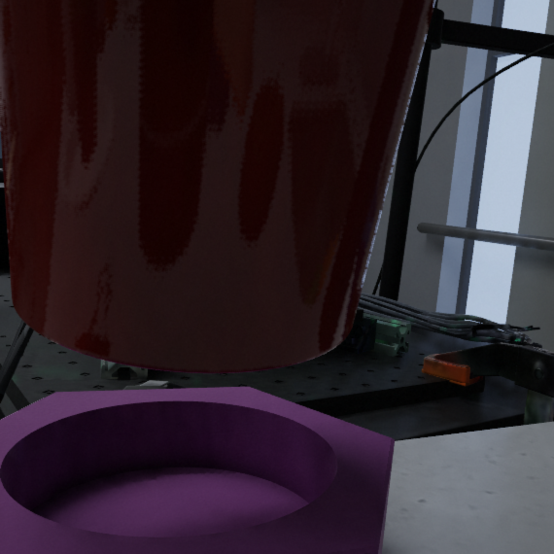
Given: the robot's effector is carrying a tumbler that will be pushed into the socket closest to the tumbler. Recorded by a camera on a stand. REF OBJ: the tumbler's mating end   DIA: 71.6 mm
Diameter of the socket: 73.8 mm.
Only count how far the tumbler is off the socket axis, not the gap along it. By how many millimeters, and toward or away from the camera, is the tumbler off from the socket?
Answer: 8.2 mm toward the camera.
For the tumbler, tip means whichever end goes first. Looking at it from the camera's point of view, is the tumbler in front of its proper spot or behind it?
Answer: front
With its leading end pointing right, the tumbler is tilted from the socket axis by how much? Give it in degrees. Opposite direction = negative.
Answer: -1
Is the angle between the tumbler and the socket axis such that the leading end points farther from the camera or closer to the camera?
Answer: Farther
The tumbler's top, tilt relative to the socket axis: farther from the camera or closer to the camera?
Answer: Closer
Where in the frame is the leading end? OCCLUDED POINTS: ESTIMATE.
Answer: [195, 301]
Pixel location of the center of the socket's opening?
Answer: [181, 452]
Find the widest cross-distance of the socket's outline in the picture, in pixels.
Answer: 336 px
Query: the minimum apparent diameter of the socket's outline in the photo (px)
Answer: 136 px
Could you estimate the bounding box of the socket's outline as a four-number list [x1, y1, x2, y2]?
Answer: [0, 401, 336, 537]
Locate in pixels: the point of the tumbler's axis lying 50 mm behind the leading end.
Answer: [219, 62]
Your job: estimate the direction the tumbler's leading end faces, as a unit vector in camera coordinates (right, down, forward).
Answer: [-0.18, 0.94, 0.28]
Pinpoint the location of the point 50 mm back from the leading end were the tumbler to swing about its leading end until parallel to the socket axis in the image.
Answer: [213, 65]
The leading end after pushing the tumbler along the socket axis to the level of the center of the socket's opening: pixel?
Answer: [182, 467]
